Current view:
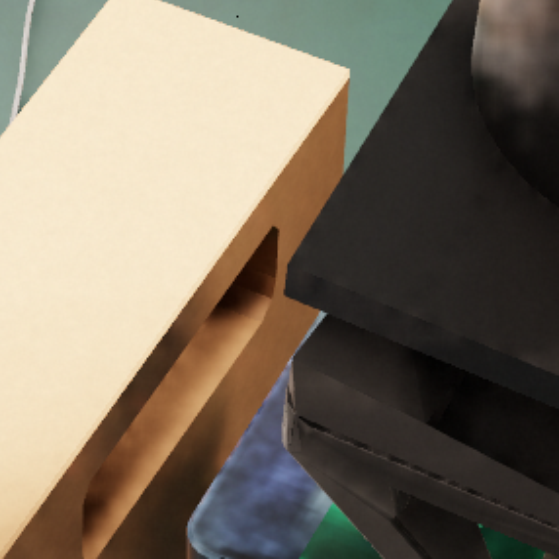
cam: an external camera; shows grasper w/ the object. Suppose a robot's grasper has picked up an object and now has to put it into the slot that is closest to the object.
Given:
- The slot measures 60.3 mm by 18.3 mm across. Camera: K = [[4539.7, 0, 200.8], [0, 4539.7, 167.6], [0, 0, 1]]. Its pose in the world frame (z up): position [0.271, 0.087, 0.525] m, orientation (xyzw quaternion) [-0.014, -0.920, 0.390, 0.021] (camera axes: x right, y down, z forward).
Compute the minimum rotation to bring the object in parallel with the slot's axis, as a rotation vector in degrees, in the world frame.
[0, 0, -1]
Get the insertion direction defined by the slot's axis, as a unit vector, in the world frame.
[0.87, -0.49, 0.00]
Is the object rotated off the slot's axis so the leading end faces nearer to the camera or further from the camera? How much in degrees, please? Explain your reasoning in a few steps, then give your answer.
If it were straight, the object would be seen about 74° from end-on
It's seen about 74° from end-on
Its rear end leans 74 - 74 = 0°
So: 0 degrees
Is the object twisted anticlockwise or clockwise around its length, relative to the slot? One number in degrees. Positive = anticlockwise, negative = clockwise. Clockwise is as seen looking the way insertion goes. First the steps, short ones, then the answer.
Across its leading end, its midline runs from (179, 556) to (339, 302)
Matched to the slot, that would run from (179, 549) to (339, 309)
So it's rolled about 3° anticlockwise
So: +3
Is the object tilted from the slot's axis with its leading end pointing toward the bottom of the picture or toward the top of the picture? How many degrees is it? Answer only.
0 degrees
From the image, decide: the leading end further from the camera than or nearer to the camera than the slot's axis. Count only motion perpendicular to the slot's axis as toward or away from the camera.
Further
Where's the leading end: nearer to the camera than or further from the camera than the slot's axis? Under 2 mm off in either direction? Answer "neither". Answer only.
Further
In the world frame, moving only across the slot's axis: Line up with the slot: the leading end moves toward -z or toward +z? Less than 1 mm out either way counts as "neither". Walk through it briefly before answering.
Move toward the bottom of the picture ≈ -0.2 mm, along [0.38, 0.67, -0.64]
Move further from the camera ≈ -3.3 mm, along [-0.32, -0.56, -0.76]
z: -0.2 × -0.64 + -3.3 × -0.76 = 2.6 mm
So: +z
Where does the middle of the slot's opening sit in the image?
(182, 393)
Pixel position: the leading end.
(261, 426)
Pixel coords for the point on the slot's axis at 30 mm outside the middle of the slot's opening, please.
(373, 468)
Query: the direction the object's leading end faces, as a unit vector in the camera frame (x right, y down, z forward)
[-0.90, -0.33, 0.30]
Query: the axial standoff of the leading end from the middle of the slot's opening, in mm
11.6
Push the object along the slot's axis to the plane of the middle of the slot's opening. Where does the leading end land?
(188, 397)
